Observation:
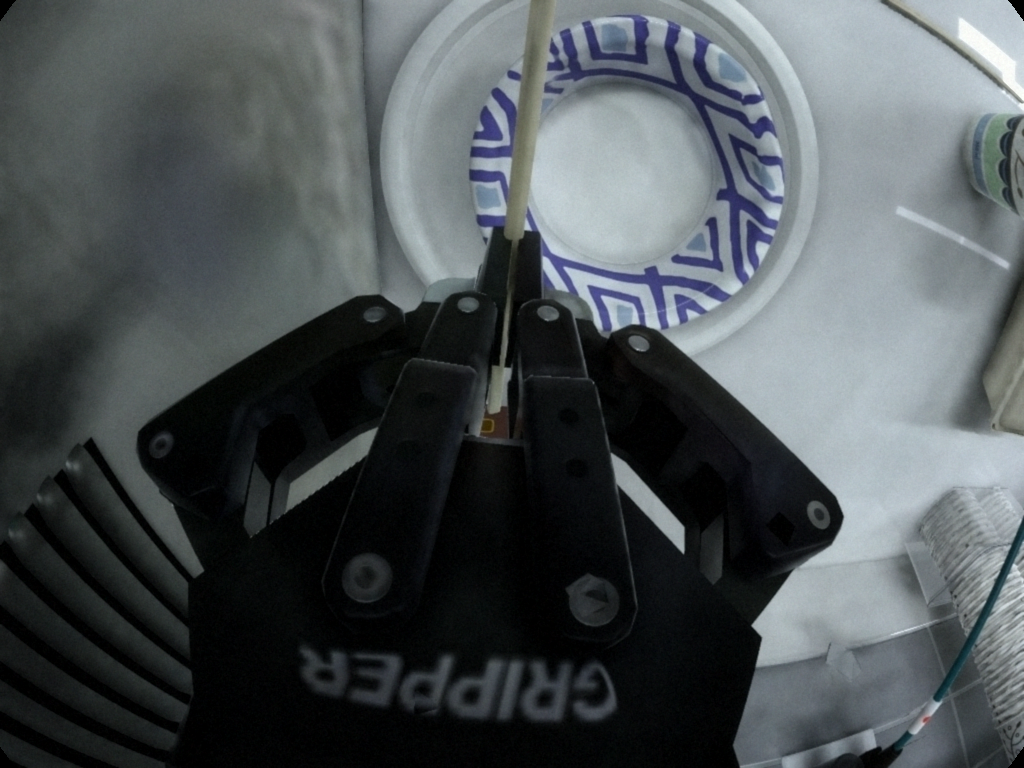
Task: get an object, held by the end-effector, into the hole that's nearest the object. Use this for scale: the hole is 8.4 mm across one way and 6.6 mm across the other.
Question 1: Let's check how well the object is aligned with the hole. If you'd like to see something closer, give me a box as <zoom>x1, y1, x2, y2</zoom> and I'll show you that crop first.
<zoom>460, 360, 560, 460</zoom>
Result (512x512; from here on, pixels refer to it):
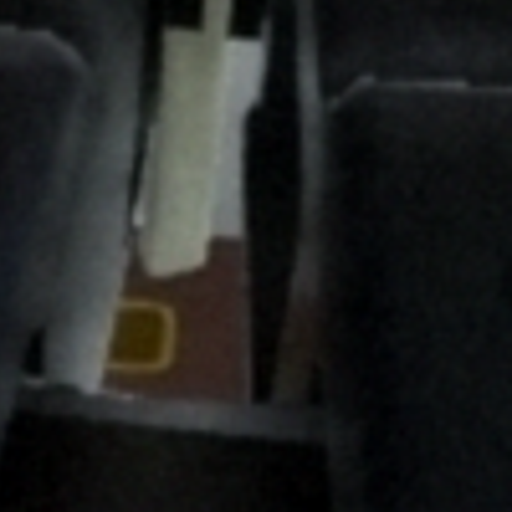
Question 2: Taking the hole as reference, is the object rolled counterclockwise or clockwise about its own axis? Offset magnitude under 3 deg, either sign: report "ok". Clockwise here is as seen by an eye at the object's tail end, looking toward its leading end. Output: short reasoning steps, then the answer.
Across its leading end, its midline runs from (142, 260) to (201, 246)
Matched to the hole, that would run from (141, 251) to (202, 256)
So it's rolled about 20° counterclockwise
=> counterclockwise
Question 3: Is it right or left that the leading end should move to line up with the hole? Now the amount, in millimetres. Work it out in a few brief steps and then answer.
Leading end at (172, 253), hole at (126, 334)
Gap along the axis ≈ 15.7 mm
Pushed straight in, it lands at (164, 310)
Its miss has a component of 34.3 px right
Scale that way ≈ 9.41 px/mm
Offset = 34.3 / 9.41 = 3.6 mm
=> 3.6 mm left
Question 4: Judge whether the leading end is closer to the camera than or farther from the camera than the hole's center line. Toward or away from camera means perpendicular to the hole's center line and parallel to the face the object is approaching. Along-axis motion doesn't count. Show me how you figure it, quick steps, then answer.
Leading end at (172, 253), hole at (126, 334)
Gap along the axis ≈ 15.7 mm
Pushed straight in, it lands at (164, 310)
Its miss has a component of 28.6 px farther from the camera
Scale that way ≈ 8.78 px/mm
Offset = 28.6 / 8.78 = 3.3 mm
=> farther
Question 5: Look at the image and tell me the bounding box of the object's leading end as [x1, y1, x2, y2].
[139, 230, 204, 277]
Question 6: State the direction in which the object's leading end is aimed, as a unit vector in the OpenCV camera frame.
[-0.08, 0.45, 0.89]
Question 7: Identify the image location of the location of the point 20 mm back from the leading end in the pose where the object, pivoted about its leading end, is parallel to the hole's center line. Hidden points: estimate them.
(183, 169)
